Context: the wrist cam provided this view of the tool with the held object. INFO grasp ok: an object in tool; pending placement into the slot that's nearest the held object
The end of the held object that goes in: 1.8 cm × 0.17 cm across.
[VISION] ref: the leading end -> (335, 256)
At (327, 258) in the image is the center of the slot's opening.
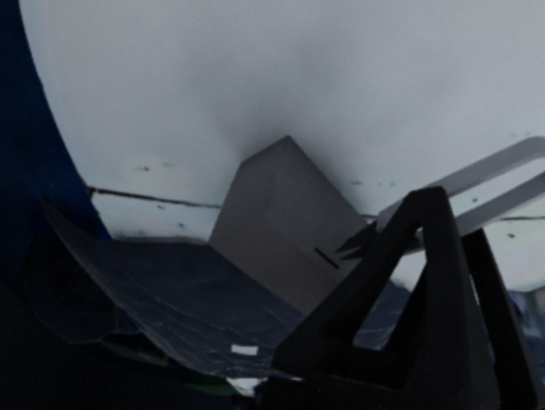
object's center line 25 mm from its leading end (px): (379, 240)
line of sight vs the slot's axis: 58.9 degrees
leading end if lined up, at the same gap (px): (335, 255)
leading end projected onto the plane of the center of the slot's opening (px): (327, 260)

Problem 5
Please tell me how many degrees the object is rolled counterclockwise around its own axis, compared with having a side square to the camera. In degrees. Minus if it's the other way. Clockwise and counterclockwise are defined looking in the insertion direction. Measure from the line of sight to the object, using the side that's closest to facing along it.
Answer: 34.9

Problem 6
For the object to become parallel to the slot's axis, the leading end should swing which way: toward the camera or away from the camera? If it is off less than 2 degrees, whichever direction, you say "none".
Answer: toward

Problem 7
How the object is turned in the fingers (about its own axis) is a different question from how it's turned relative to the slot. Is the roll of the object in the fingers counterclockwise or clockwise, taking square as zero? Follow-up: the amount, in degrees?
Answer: 19.5 degrees clockwise

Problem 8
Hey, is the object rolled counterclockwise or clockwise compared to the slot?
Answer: clockwise

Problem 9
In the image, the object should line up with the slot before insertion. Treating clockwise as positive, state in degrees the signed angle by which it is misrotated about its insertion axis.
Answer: +11.3°
